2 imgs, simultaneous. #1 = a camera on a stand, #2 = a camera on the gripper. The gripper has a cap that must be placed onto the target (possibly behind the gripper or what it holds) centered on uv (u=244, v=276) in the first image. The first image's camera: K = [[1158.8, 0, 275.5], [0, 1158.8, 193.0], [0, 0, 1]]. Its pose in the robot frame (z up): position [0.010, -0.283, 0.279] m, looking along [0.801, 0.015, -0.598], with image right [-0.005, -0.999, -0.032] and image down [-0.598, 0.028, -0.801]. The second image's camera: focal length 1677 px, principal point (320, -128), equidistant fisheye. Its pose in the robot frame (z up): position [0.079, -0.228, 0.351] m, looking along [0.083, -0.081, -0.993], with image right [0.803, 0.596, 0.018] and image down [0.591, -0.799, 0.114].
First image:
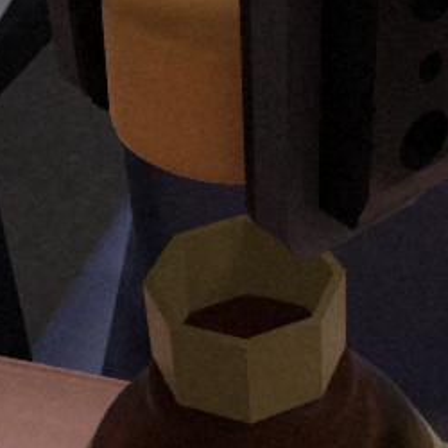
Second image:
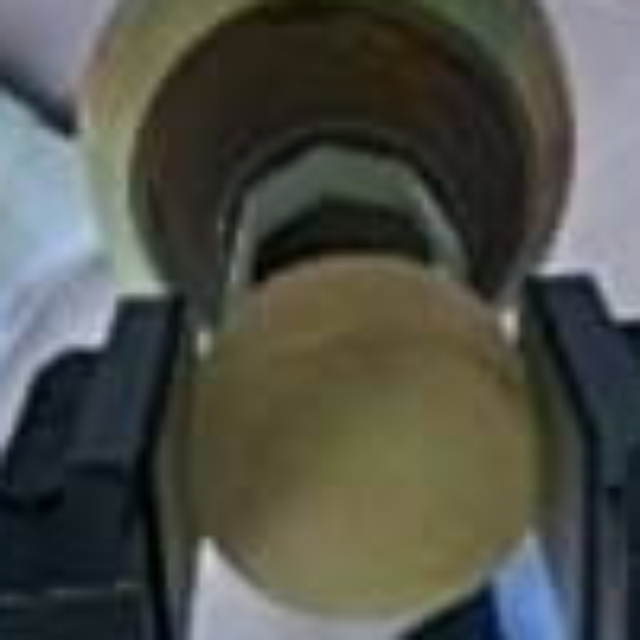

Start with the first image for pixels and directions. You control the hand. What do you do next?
Swing the cap's tail end 2.2 degrees left, pivoting on its leading end. Shift the cap 1.3 mm left and 1.5 mm toward the camera. Then push it straight on.
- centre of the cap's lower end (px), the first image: (245, 113)
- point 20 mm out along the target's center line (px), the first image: (236, 146)
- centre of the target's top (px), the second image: (346, 294)
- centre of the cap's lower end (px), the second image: (359, 401)
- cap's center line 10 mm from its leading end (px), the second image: (364, 453)
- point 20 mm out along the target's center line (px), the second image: (353, 368)
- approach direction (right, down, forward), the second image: [-0.02, -0.11, 0.99]
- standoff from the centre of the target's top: 23.5 mm
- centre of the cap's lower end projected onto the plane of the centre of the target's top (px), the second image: (350, 310)
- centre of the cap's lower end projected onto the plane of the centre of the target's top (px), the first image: (254, 268)
